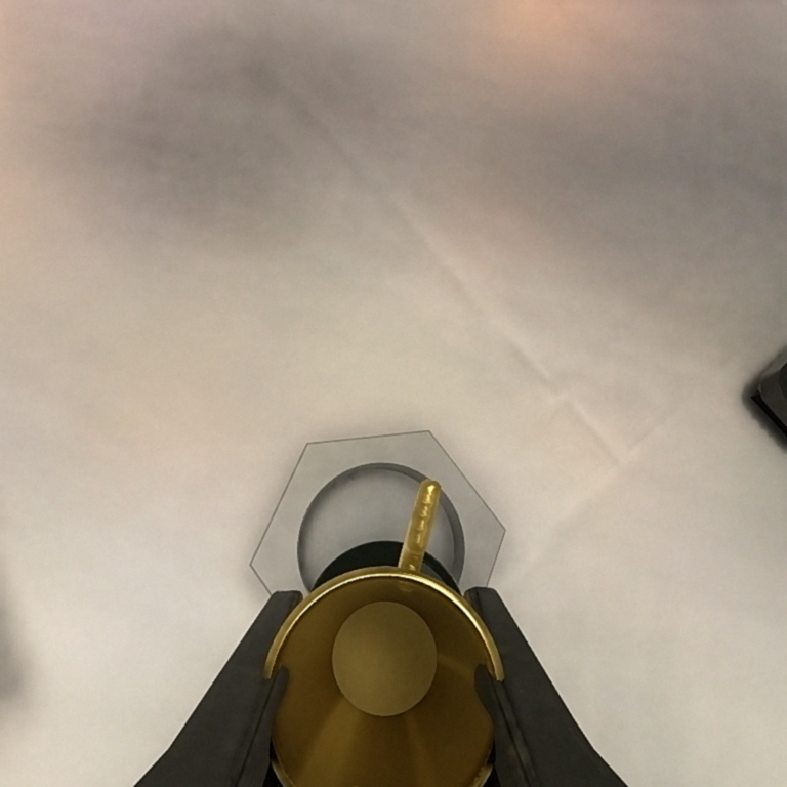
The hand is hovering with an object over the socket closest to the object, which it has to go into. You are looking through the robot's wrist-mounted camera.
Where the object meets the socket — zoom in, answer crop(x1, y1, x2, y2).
crop(180, 317, 650, 787)
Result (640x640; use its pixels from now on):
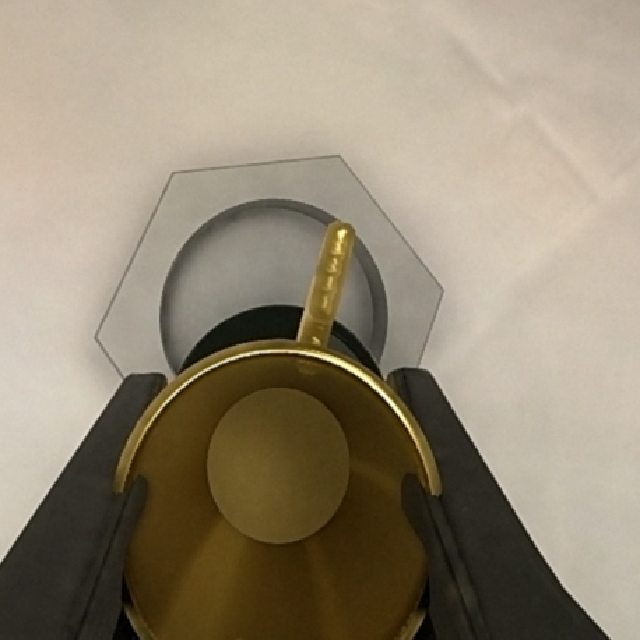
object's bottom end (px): [279, 421]
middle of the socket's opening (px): [275, 312]
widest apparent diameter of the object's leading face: 245 px
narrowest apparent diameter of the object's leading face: 227 px
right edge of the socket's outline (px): [388, 313]
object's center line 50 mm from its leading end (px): [278, 452]
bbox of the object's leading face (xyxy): [165, 304, 393, 550]
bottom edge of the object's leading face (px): [279, 550]
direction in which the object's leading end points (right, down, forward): [-0.01, 0.30, 0.95]
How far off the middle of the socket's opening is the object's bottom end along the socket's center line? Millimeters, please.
Can't tell exactly from nearly end-on: probably 0 to 20 mm. A look from the side would help.
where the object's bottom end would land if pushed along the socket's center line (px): [275, 417]
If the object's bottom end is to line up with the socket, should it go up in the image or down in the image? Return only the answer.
up
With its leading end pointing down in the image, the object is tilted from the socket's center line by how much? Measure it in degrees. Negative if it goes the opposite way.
1.5
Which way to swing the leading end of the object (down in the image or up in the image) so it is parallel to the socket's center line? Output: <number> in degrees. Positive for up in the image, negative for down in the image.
1.5
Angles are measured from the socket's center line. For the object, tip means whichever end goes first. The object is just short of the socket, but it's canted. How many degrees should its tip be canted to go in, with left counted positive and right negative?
+7.0°
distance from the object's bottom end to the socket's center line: 22.5 mm
